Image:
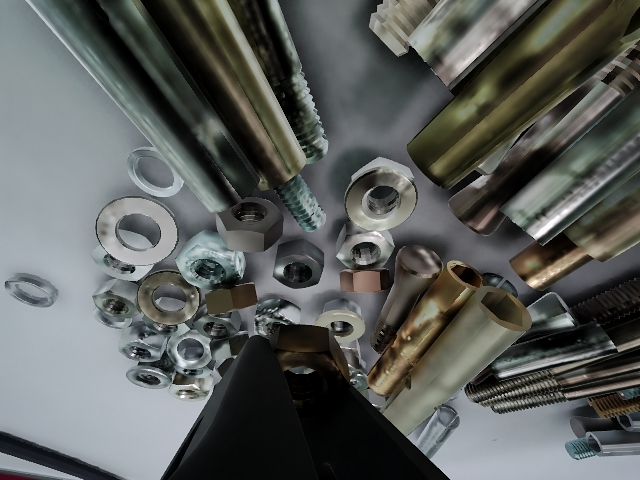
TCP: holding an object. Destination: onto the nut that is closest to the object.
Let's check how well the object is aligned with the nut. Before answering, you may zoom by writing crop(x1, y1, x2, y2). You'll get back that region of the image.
crop(150, 200, 430, 480)
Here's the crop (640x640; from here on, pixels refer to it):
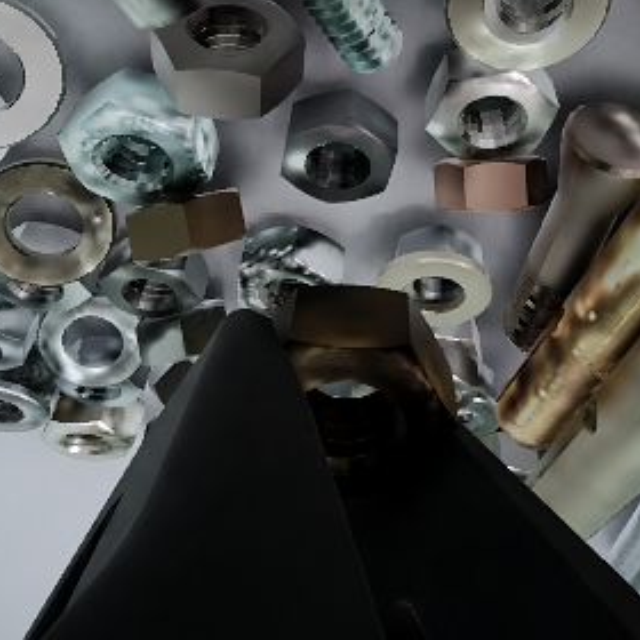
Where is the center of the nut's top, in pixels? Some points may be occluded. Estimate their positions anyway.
(337, 166)
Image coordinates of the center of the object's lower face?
(348, 356)
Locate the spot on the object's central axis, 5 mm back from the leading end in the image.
(345, 404)
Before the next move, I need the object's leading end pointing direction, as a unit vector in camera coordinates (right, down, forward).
[-0.02, -0.37, 0.93]
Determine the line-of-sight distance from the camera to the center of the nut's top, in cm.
7.7 cm
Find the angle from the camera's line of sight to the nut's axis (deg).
45.8
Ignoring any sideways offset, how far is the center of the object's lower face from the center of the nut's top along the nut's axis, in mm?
24.4 mm
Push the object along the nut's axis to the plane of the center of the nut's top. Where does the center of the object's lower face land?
(360, 150)
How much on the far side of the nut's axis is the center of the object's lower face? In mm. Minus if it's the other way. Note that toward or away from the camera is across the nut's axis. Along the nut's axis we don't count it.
-2.8
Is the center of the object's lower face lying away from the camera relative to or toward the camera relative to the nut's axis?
Toward
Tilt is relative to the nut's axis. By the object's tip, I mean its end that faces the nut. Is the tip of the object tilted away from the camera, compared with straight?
Yes
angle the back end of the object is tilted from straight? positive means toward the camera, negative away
+17.5°
